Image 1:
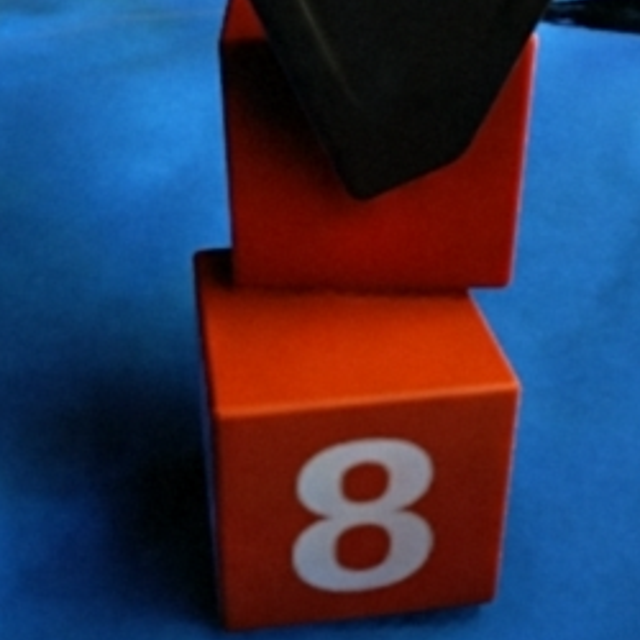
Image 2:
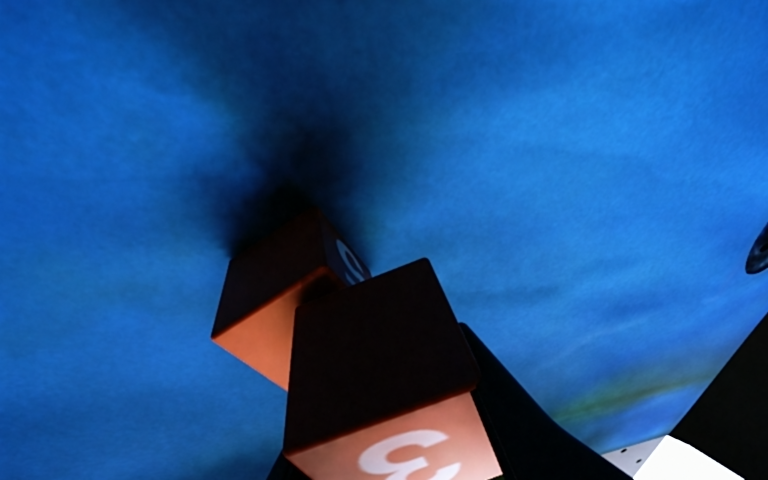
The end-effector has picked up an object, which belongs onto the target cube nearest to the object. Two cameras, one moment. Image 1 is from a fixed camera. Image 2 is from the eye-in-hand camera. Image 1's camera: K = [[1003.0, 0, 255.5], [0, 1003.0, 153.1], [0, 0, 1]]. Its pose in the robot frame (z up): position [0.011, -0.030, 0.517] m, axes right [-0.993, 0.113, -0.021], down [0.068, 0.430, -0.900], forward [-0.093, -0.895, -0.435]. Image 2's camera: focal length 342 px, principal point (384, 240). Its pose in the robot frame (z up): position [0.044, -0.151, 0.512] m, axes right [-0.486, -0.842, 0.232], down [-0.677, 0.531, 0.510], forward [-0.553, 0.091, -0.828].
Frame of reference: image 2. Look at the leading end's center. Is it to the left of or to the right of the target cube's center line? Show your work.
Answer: Leading end at (383, 325), target cube at (309, 340)
Gap along the axis ≈ 1.8 mm
Pushed straight on, it lands at (381, 319)
Its miss has a component of 75.1 px to the right
Scale that way ≈ 4.38 px/mm
Offset = 75.1 / 4.38 = 17.1 mm
Answer: right
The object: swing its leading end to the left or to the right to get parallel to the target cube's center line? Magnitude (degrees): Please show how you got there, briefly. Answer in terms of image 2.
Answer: Leading end at (383, 325)
20 mm back along its center line: (400, 407)
If it were straight, that would be at (409, 404)
The difference has a component of 8.7 px to the left
At about 5.5 px/mm, that's 8.7 / 5.5 = 1.6 mm
Its back end leans asin(1.6 / 20) = 5° that way, so its leading end points to the right
Answer: left, 5°
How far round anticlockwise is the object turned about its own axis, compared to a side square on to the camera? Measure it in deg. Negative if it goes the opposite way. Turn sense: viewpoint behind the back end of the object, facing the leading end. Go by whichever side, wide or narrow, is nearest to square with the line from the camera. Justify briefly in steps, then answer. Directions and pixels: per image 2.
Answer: Across its leading end, its midline runs from (324, 348) to (444, 302)
Square to the camera, that would run from (319, 339) to (446, 311)
So it's rolled about 12° anticlockwise
Answer: 12
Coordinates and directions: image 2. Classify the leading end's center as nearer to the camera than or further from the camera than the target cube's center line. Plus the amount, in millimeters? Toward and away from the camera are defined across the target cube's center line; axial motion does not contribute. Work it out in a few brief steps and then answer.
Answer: Image 2: leading end at (383, 325), target cube at (309, 340)
Image 1: leading end at (365, 215), target cube at (339, 307)
Let g be the gap along the axis, d the offset away from image 2's camera, and s the offset to the right in image 2
s ≈ 17.1 mm
In image 2 it looks -1.2 mm out along the axis: 0.73 g + 0.68 d - 0.1 s = -1.2
In image 1 it looks 3.0 mm across the axis (right is positive): 0.97 d + 0.25 s = 3.0
Solving: g = 1.9 mm, d = -1.3 mm
Answer: nearer, 1.3 mm
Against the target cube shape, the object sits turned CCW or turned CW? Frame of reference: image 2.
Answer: CW
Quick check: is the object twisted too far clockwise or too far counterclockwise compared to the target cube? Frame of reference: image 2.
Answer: clockwise
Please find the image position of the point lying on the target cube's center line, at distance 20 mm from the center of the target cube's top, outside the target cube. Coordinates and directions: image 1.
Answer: (342, 136)
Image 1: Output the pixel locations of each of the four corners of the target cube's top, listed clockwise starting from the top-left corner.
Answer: (190, 246), (438, 227), (526, 385), (208, 414)
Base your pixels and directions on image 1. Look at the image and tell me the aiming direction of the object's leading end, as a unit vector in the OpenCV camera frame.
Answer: [0.04, 0.86, 0.50]
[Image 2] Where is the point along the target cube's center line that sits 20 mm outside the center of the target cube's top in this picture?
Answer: (315, 424)
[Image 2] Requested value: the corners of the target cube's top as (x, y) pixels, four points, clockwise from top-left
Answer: (206, 340), (325, 264), (395, 341), (296, 400)
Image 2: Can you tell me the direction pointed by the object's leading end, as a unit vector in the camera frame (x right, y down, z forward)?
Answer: [-0.16, -0.53, 0.83]
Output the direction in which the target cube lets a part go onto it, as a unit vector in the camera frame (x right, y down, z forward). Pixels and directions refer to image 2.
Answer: [-0.23, -0.51, 0.83]
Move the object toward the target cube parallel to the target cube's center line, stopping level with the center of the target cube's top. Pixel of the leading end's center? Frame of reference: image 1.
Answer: (365, 228)
